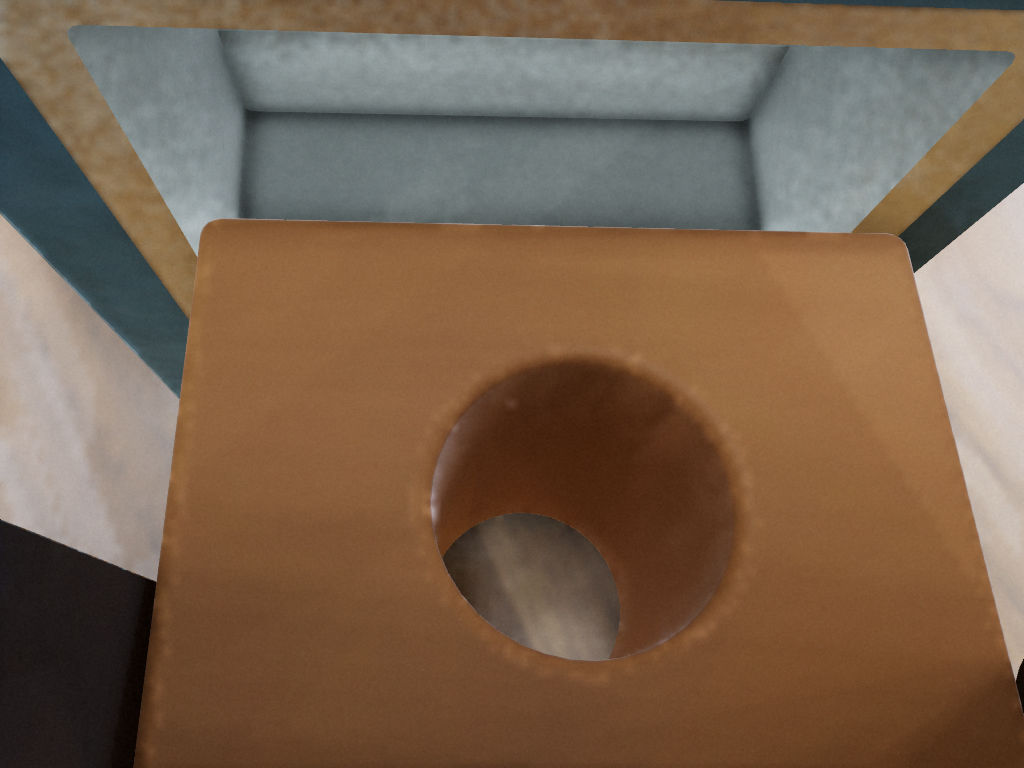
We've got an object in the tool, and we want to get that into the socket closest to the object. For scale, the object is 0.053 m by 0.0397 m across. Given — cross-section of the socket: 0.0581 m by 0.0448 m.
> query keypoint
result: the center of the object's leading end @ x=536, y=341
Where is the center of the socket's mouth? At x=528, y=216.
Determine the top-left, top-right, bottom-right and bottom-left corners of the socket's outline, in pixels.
x=60, y=24, x=1023, y=51, x=771, y=316, x=231, y=314
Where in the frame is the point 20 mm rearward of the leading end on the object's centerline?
x=547, y=551
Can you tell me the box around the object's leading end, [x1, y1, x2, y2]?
[199, 211, 908, 419]
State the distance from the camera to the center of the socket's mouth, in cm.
7.7 cm
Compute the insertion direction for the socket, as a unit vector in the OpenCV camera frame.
[-0.03, -0.95, 0.30]
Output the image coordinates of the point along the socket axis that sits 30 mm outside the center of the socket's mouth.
x=541, y=581
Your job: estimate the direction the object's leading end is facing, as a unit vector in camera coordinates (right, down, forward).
[-0.03, -0.91, 0.41]
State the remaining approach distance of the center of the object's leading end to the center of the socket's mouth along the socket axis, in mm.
7 mm
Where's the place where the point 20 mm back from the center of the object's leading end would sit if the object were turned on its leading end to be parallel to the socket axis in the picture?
x=544, y=556
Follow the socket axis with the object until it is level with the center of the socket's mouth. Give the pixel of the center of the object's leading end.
x=533, y=274
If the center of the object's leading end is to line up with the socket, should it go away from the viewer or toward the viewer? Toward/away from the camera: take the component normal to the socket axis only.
Toward
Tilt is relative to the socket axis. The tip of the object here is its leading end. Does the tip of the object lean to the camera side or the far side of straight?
It leans to the far side, by 7°.
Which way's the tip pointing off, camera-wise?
Away from the camera.
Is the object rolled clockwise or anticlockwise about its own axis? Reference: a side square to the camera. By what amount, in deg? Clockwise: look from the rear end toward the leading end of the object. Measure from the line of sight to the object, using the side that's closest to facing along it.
8° clockwise
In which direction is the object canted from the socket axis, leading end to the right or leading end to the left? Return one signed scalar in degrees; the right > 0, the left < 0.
-1
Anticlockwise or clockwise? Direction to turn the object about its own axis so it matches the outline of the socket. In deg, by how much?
1° anticlockwise
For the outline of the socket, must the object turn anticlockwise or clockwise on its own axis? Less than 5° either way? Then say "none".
none
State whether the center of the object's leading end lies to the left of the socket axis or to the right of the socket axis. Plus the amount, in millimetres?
0 mm
